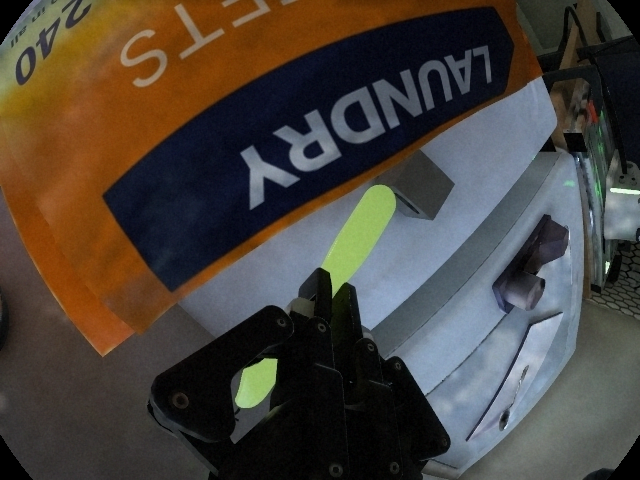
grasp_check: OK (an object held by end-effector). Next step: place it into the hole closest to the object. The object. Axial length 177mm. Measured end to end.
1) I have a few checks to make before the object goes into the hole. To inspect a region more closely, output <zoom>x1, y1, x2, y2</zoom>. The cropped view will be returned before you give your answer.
<zoom>280, 110, 460, 290</zoom>
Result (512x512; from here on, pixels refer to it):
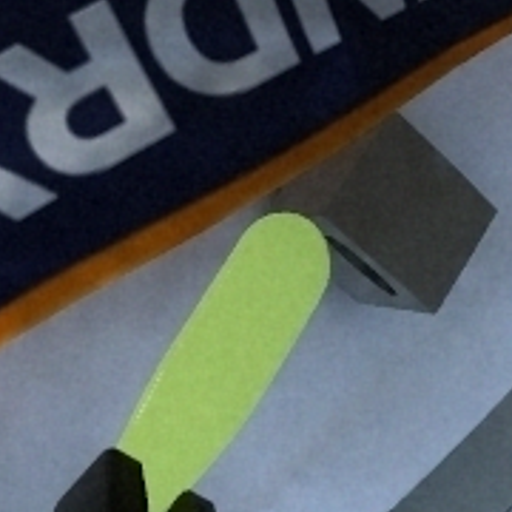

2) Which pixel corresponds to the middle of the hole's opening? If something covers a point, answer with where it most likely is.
[361, 266]

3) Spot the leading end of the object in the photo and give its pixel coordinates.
[310, 222]

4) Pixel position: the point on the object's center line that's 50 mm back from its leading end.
[181, 418]

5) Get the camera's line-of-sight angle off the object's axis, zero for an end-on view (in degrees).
70.7°

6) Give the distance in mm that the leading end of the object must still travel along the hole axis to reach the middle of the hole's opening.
2.4 mm

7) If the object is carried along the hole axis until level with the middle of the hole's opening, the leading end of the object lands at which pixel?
[316, 213]

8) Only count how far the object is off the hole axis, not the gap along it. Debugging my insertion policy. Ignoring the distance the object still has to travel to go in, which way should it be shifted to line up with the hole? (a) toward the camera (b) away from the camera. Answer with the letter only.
b
